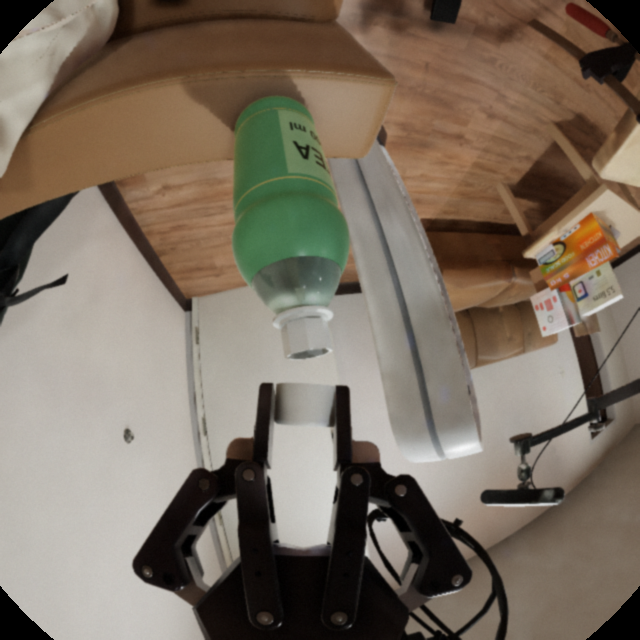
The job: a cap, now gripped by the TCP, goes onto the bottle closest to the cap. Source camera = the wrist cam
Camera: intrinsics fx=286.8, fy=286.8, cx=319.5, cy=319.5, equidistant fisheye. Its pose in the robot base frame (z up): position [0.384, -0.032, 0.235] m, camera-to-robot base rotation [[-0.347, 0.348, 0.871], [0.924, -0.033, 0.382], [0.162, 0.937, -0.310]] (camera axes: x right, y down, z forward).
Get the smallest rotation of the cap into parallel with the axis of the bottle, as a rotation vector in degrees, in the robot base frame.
[-11, -3, 0]
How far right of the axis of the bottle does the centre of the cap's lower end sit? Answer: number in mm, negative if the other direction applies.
-3
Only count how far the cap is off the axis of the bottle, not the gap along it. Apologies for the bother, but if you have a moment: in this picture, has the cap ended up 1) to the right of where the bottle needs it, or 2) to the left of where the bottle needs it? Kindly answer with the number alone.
2
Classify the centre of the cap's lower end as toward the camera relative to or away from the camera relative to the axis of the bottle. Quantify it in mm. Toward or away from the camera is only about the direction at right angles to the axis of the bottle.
Hard to tell from this view: somewhere between 8 mm toward and 3 mm away. A closer look or another angle would help.
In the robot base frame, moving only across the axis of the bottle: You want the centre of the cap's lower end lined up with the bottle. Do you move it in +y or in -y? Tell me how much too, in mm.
+y, 4 mm
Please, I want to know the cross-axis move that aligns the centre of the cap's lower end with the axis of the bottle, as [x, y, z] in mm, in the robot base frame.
[0.7, 4.0, 0.0]
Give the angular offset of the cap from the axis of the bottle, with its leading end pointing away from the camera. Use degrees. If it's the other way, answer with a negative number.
1
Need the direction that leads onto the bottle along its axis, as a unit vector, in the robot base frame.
[0.00, 0.00, -1.00]
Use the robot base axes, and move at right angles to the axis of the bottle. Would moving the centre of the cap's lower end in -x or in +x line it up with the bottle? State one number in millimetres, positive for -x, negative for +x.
-1
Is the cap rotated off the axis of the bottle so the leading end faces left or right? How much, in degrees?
Right, 12°
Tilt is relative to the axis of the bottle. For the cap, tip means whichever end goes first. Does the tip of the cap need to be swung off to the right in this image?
No.
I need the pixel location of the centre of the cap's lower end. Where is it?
(307, 386)
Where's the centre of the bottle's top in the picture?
(309, 354)
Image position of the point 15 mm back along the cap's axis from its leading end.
(305, 417)
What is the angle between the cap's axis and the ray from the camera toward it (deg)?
84°
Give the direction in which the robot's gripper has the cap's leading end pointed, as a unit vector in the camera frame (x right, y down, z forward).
[0.04, -0.94, 0.33]
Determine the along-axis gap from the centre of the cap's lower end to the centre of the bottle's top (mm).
16 mm
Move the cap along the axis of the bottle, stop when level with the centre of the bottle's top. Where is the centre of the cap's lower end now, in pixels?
(302, 354)
